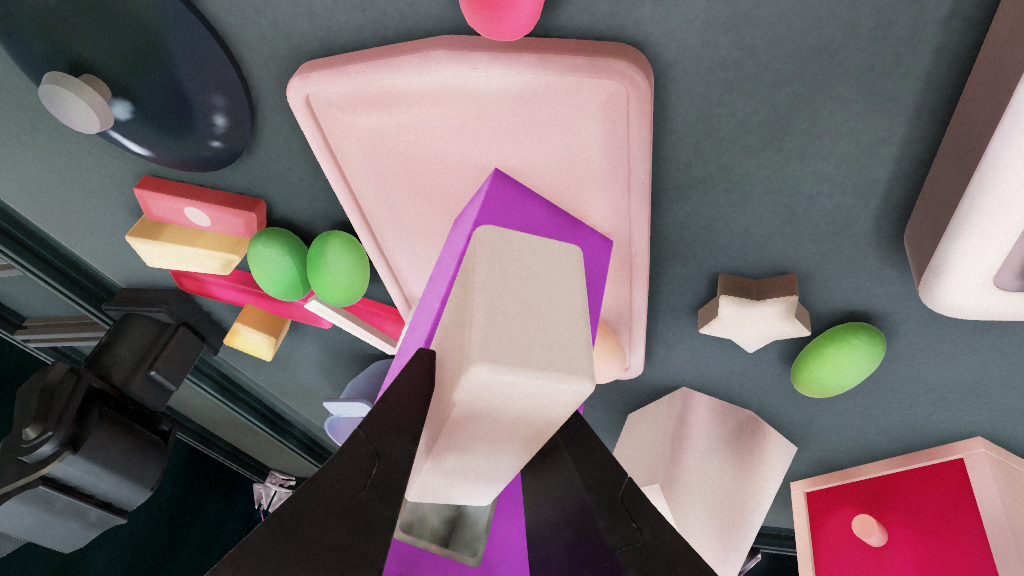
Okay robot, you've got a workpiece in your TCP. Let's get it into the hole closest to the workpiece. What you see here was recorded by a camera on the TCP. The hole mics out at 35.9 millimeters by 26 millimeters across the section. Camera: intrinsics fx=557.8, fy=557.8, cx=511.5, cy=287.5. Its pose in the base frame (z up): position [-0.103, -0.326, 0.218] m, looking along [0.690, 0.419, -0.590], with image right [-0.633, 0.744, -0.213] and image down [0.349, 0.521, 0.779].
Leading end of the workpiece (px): (450, 444)
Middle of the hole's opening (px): (456, 485)
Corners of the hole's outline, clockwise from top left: (437, 415), (506, 447), (476, 562), (397, 530)
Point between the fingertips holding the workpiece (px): (489, 371)
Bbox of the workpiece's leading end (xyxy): [404, 385, 490, 509]
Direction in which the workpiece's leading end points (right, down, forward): [-0.31, 0.58, 0.75]
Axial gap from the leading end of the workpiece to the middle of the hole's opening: 19.0 mm
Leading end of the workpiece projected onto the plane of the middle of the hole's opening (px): (425, 458)
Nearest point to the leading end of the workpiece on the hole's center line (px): (484, 474)
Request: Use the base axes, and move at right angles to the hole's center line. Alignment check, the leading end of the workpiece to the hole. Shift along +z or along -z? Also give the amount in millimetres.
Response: +z, 4.1 mm
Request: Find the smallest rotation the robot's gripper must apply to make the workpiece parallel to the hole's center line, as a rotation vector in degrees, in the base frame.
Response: [-1, 4, -12]
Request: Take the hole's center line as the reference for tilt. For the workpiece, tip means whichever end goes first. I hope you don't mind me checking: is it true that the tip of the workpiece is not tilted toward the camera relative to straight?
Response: Yes
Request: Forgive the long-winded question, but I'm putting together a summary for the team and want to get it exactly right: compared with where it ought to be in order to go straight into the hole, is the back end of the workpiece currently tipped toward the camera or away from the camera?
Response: Toward
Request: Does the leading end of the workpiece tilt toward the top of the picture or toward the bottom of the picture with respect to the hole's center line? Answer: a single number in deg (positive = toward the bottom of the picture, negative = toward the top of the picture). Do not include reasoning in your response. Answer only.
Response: 11.7
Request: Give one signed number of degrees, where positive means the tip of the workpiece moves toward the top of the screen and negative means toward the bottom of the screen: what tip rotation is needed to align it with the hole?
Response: 11.7
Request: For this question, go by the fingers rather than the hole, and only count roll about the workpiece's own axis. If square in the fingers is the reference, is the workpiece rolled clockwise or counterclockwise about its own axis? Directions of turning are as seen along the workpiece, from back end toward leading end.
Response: Counterclockwise
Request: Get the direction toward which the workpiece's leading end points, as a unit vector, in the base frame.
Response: [0.92, 0.39, 0.08]
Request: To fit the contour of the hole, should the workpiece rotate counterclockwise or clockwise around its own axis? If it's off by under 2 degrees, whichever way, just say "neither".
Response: Clockwise
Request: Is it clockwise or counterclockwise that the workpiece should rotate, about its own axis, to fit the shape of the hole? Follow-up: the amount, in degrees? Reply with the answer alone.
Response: Clockwise, 13.5 degrees
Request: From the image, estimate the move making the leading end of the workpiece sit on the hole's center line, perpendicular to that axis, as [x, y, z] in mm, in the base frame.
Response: [-2.2, 11.8, 4.1]
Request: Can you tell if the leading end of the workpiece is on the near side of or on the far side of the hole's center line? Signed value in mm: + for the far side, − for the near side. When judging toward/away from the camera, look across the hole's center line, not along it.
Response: -6.0
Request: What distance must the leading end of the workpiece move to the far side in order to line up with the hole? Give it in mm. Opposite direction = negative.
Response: 6.0
